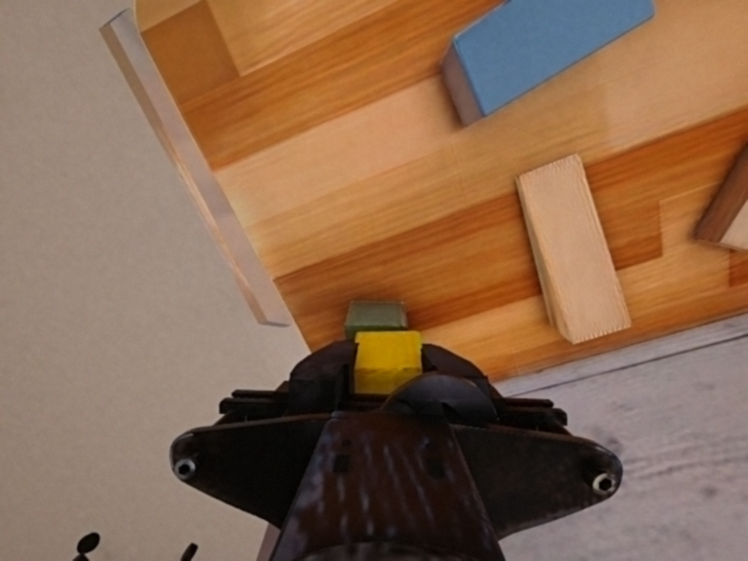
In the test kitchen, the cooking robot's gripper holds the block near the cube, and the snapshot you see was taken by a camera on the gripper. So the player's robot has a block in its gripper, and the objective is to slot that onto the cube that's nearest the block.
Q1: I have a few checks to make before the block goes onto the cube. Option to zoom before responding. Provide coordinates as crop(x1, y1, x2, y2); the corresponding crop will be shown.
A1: crop(300, 270, 470, 440)
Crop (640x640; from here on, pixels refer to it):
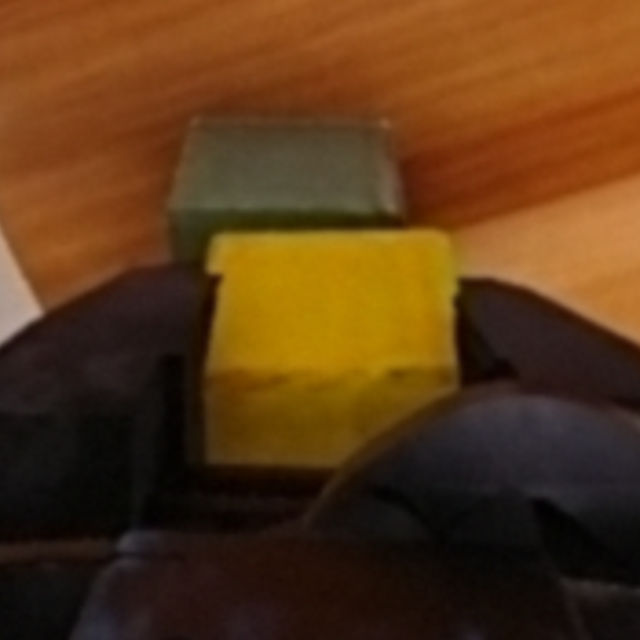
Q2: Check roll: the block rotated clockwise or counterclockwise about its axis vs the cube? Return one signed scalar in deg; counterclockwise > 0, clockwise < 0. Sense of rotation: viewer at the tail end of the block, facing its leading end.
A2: 2
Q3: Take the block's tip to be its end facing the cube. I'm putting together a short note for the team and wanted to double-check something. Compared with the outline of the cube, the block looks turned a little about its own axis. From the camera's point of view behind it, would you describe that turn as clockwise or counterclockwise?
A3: Counterclockwise
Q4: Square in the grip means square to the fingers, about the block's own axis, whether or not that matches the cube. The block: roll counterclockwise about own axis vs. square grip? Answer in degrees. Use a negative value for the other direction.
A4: 2
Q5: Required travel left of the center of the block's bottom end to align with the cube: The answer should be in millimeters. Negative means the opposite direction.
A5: 6.0
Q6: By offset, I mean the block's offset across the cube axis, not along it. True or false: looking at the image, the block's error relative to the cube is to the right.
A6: True
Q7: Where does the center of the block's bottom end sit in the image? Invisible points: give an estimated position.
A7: (332, 328)
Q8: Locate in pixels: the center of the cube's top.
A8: (286, 308)
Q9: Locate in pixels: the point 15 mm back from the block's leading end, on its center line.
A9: (332, 406)
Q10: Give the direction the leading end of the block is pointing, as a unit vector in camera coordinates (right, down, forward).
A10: [0.04, -0.35, 0.94]
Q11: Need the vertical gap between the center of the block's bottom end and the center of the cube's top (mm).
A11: 4.7
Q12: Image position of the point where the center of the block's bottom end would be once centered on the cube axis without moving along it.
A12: (285, 329)
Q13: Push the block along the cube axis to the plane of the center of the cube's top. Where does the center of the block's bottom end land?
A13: (331, 307)
